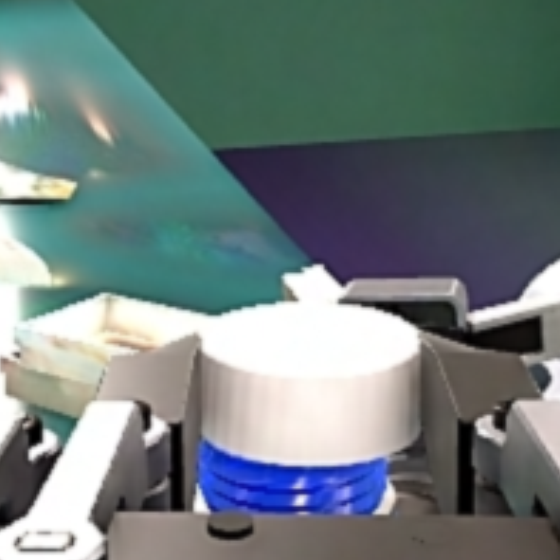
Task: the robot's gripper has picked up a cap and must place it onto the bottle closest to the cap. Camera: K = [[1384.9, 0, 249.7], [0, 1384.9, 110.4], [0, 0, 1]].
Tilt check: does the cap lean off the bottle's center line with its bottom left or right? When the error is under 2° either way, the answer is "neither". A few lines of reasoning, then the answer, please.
Bottom at (309, 422)
10 mm back along its center line: (309, 363)
If it were straight, that would be at (308, 363)
The difference has a component of 1.5 px right
At about 6.18 px/mm, that's 1.5 / 6.18 = 0.2 mm
Its back end leans asin(0.2 / 10) = 1° that way, so its bottom points left
So: neither
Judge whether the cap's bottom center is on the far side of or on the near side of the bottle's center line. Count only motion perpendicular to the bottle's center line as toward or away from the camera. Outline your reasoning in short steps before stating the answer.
Bottom at (309, 422), bottle at (292, 427)
Gap along the axis ≈ 3.6 mm
Pushed straight on, it lands at (309, 443)
Its miss has a component of 16.0 px to the near side
Scale that way ≈ 2.38 px/mm
Offset = 16.0 / 2.38 = 6.7 mm
So: Near side
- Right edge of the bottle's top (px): (382, 426)
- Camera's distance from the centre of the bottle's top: 23.9 cm
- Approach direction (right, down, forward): [0.03, 0.99, 0.16]
